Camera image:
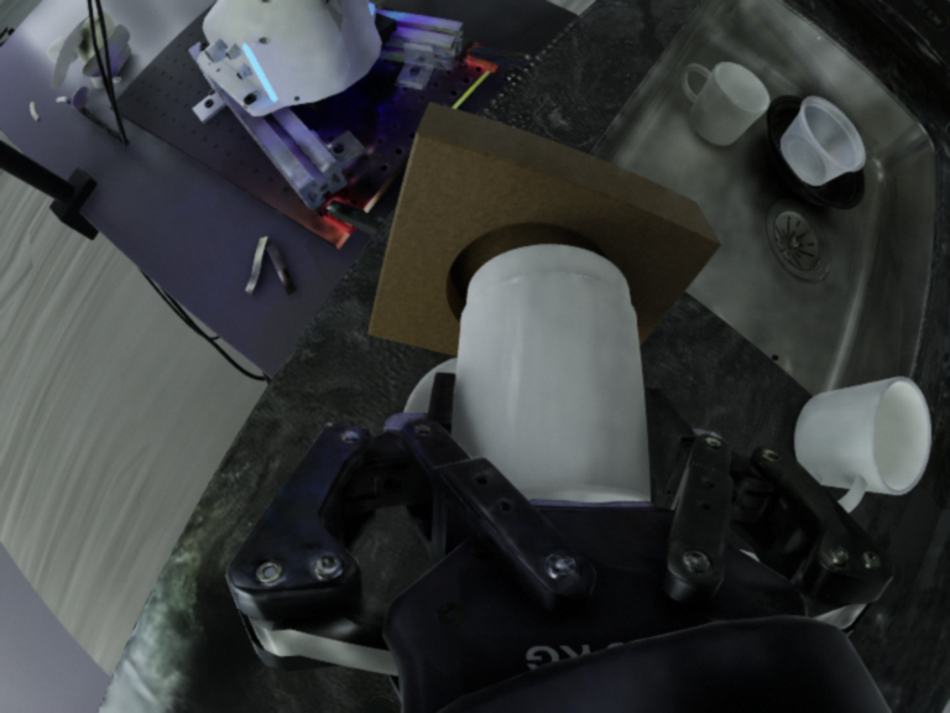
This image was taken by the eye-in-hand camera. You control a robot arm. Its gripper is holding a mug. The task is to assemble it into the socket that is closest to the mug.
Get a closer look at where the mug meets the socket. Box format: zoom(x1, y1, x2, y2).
zoom(330, 10, 880, 560)
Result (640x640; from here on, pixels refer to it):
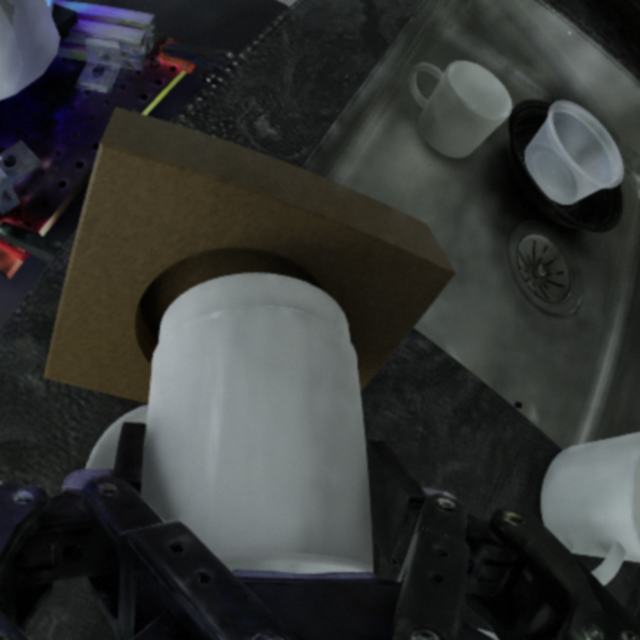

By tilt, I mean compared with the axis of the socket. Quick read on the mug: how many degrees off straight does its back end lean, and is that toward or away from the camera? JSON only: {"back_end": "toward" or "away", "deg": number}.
{"back_end": "away", "deg": 12}

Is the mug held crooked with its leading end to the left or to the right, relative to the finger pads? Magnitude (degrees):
Right, 1°

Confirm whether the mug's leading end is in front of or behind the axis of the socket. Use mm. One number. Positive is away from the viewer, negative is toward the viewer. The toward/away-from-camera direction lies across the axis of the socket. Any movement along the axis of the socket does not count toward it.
-7.4

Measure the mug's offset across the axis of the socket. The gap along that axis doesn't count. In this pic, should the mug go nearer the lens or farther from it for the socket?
Farther

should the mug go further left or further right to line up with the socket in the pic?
further left

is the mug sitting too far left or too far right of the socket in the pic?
too far right

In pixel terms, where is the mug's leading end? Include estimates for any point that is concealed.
(254, 333)

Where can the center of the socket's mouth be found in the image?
(234, 331)

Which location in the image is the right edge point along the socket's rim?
(332, 325)

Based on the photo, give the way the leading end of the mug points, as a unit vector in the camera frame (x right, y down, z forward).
[0.07, -0.88, 0.47]

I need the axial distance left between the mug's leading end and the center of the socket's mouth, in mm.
10.2 mm

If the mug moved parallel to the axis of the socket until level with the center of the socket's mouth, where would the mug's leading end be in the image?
(252, 314)
